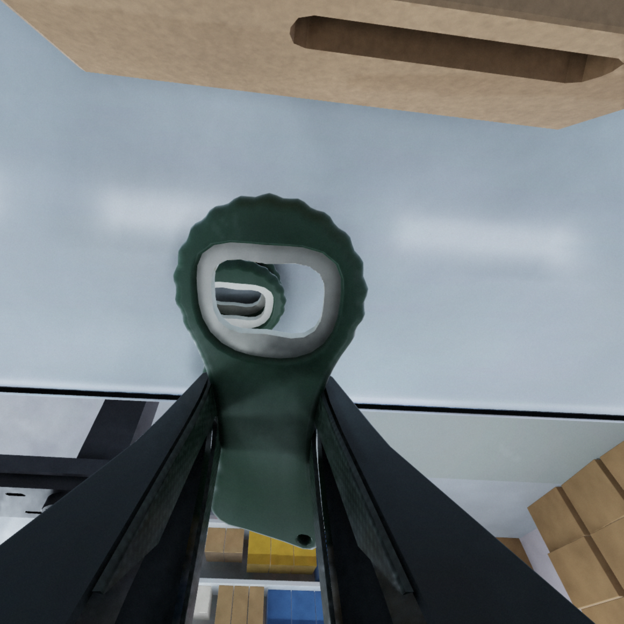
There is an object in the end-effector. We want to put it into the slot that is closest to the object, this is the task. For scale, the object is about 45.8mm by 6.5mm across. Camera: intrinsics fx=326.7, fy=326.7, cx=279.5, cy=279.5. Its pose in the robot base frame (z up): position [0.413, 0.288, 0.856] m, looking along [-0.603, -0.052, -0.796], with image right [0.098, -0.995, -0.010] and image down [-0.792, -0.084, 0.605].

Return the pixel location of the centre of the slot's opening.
[454, 53]
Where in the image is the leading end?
[267, 192]
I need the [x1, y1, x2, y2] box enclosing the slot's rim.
[290, 15, 623, 83]
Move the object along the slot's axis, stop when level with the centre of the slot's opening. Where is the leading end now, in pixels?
[275, 90]
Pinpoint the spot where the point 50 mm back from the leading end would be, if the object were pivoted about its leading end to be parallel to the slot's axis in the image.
[249, 409]
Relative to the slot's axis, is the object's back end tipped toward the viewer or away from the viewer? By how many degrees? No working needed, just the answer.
away, 11°
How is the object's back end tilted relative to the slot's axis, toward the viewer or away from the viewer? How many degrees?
away, 11°
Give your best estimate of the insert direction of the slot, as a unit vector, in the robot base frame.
[0.89, 0.00, -0.46]
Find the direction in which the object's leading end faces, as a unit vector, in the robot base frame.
[0.95, 0.10, -0.29]
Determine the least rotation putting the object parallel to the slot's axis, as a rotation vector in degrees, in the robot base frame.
[-3, 11, -5]
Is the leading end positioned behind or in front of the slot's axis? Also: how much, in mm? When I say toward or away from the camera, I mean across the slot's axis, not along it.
behind, 15.5 mm
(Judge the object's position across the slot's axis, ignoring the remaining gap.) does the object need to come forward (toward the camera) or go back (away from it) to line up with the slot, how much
forward, 15.5 mm
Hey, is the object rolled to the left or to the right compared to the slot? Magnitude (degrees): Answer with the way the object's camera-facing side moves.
left, 11°
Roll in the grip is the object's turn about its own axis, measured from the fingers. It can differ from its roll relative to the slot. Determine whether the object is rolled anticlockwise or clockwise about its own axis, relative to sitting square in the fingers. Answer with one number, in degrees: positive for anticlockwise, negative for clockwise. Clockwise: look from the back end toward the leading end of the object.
+10
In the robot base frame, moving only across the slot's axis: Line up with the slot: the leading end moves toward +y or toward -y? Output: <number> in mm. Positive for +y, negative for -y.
-25.1
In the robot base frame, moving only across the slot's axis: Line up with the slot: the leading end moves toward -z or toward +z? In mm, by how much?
+z, 18.4 mm
